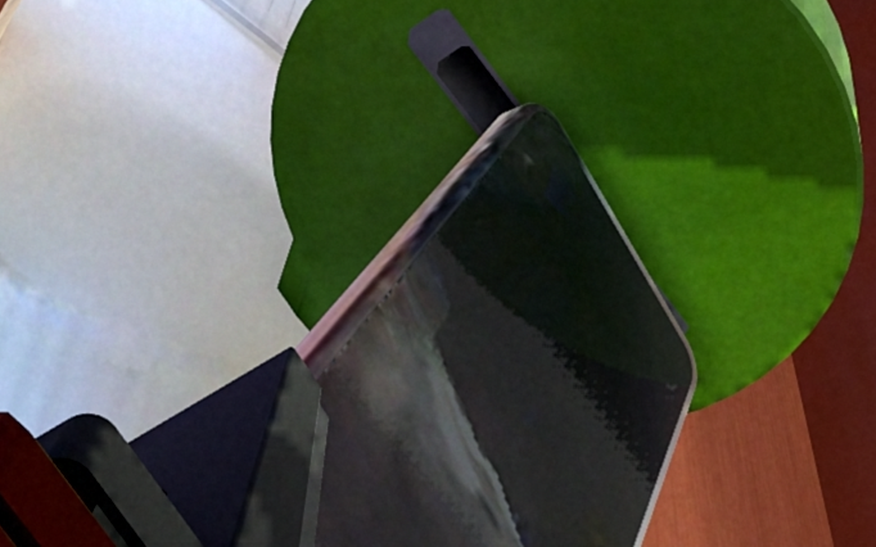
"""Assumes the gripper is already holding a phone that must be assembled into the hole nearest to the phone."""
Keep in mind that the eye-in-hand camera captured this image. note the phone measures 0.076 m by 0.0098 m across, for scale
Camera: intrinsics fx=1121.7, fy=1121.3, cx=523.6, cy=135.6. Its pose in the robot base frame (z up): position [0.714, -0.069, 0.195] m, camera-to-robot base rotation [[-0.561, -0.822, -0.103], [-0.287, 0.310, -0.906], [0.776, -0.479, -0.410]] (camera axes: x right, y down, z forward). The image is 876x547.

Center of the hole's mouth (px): (551, 187)
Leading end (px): (609, 238)
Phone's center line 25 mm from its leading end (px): (575, 299)
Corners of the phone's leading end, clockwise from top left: (517, 118), (551, 102), (697, 353), (662, 363)
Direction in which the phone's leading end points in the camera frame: [0.34, -0.42, 0.84]
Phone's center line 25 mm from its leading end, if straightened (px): (591, 299)
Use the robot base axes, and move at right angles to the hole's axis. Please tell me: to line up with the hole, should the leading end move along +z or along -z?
-z
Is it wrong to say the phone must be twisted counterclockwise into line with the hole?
No
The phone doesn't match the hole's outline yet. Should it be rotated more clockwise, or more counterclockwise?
It should be rotated more counterclockwise.
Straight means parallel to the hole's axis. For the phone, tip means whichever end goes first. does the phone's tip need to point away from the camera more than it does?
yes
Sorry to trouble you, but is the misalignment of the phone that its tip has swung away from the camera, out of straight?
No
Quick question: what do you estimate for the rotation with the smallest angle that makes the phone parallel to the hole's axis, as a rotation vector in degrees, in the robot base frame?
[7, 1, 4]
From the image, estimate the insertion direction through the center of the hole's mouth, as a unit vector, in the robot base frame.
[0.13, -0.99, 0.00]
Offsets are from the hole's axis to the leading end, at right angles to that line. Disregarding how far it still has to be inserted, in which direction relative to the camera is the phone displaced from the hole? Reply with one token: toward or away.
away
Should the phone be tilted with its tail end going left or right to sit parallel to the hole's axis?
Right
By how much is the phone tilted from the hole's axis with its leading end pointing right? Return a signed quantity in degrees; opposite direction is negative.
7
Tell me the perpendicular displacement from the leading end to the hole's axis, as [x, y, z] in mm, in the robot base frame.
[15.4, 2.1, -6.2]
